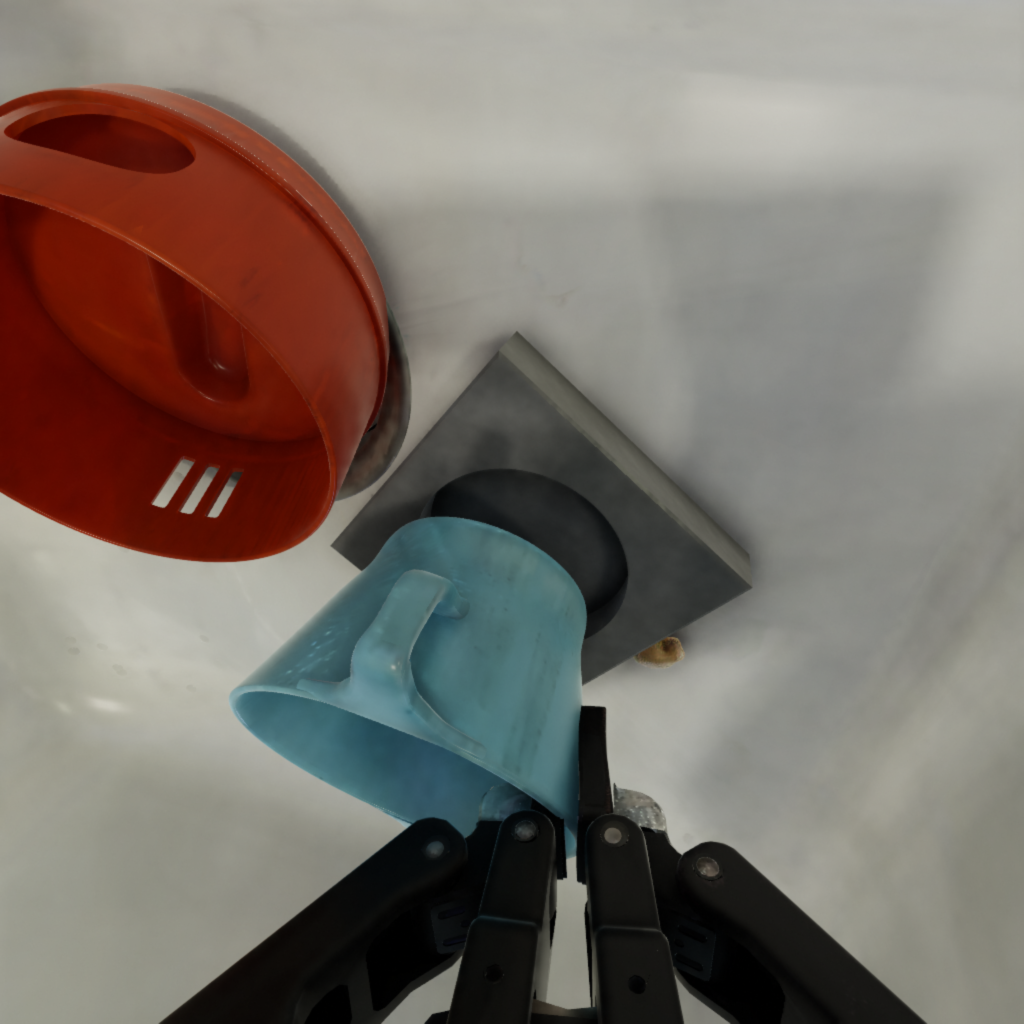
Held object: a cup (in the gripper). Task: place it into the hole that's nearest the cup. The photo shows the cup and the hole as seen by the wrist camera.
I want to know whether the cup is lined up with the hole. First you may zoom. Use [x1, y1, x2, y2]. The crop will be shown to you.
[300, 380, 790, 870]
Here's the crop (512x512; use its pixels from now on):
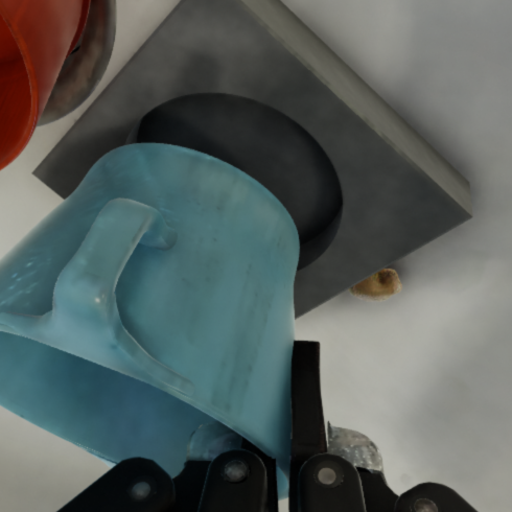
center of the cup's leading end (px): (195, 211)

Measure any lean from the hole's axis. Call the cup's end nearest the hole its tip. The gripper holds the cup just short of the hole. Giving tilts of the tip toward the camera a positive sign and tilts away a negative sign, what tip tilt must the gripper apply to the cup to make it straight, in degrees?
-18°

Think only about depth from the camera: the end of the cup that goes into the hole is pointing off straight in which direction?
Toward the camera
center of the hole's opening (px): (227, 194)

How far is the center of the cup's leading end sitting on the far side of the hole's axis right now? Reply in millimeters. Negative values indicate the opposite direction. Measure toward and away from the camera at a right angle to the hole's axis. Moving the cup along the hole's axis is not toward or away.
3.9

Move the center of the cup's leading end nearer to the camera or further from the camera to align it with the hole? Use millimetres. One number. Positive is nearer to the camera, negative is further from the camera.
3.9
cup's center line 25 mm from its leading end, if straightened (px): (169, 266)
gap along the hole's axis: 9.1 mm
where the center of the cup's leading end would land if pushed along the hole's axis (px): (203, 193)
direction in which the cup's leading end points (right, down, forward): [0.32, -0.73, 0.60]
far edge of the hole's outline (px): (193, 266)
